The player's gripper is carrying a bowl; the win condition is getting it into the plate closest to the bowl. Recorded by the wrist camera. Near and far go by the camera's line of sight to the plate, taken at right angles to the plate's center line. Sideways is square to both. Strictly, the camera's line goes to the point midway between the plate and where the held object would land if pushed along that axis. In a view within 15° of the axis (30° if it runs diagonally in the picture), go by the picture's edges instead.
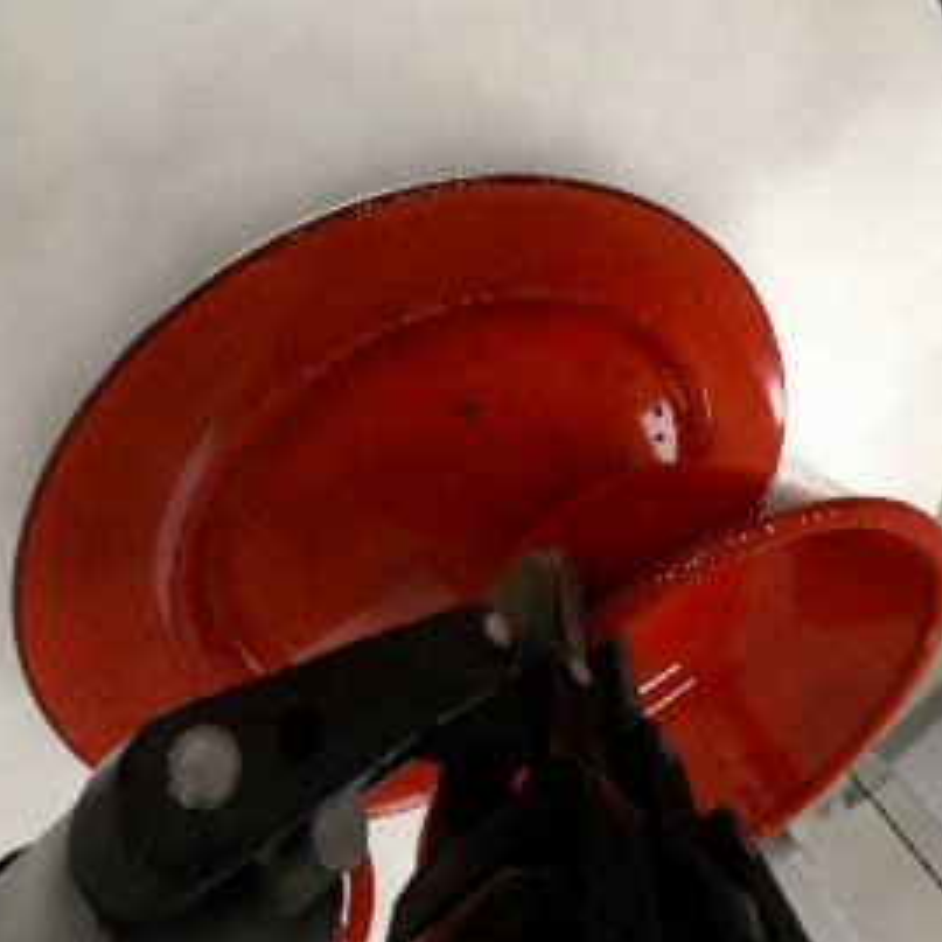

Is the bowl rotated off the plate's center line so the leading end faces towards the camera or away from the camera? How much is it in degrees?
towards, 1°
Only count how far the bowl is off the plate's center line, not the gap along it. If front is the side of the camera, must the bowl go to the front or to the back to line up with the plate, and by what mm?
To the front, 15.6 mm.
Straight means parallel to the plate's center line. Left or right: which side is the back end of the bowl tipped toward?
Left
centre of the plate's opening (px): (529, 543)
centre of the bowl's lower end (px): (628, 576)
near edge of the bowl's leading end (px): (580, 488)
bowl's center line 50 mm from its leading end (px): (706, 709)
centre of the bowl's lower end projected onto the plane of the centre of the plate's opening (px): (596, 530)
